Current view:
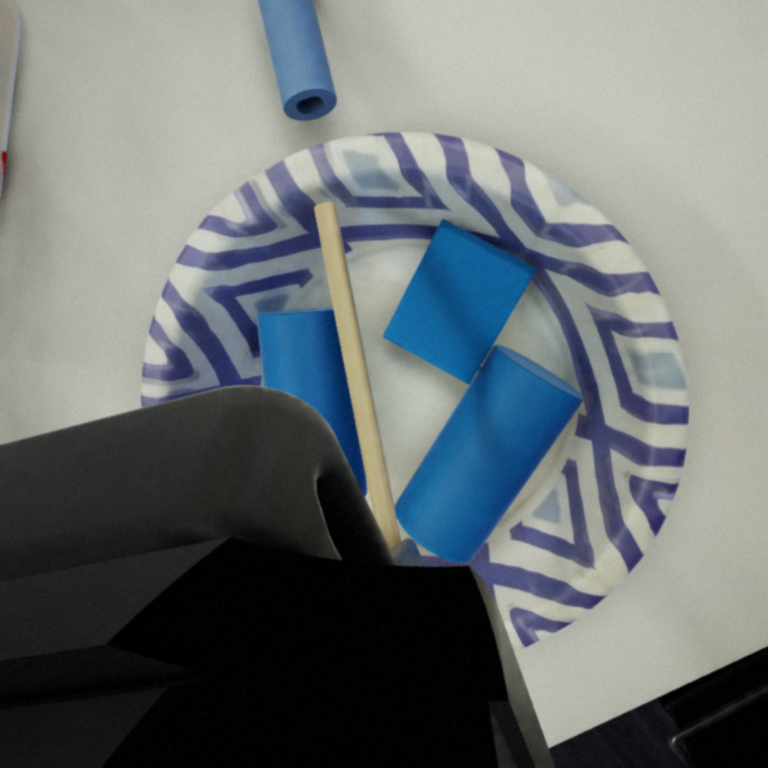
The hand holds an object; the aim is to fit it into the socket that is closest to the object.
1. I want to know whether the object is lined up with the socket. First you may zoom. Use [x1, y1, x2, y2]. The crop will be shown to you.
[160, 0, 520, 360]
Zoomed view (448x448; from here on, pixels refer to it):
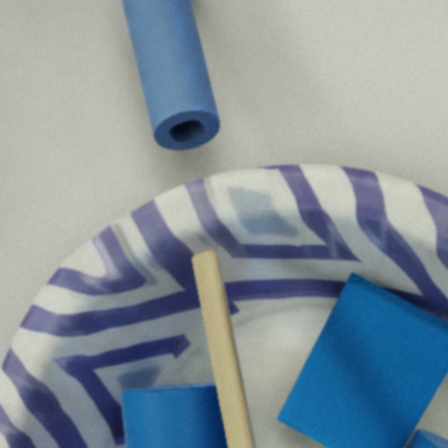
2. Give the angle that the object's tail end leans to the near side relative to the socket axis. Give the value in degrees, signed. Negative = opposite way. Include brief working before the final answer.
Leading end at (205, 257)
30 mm back along its center line: (231, 394)
If it were straight, that would be at (238, 397)
The difference has a component of 3.1 px to the near side
At about 0.93 px/mm, that's 3.1 / 0.93 = 3.3 mm
Its tail end leans asin(3.3 / 30) = 6° that way, so its leading end points to the far side
Answer: 6
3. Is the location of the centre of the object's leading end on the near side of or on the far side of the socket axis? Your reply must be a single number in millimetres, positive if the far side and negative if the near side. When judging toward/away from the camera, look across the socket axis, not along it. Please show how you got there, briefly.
Leading end at (205, 257), socket at (187, 131)
Gap along the axis ≈ 31.1 mm
Pushed straight in, it lands at (171, 115)
Its miss has a component of 19.1 px to the near side
Scale that way ≈ 2.7 px/mm
Offset = 19.1 / 2.7 = 7.1 mm
Answer: -7.1
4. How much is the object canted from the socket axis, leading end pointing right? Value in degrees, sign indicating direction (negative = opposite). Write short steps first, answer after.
Leading end at (205, 257)
30 mm back along its center line: (231, 394)
If it were straight, that would be at (238, 397)
The difference has a component of 5.6 px left
At about 4.98 px/mm, that's 5.6 / 4.98 = 1.1 mm
Its tail end leans asin(1.1 / 30) = 2° that way, so its leading end points right
Answer: 2
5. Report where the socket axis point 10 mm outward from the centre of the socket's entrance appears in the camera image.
(197, 174)
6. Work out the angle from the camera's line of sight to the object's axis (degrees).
62 degrees
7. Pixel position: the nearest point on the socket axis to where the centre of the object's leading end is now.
(219, 266)
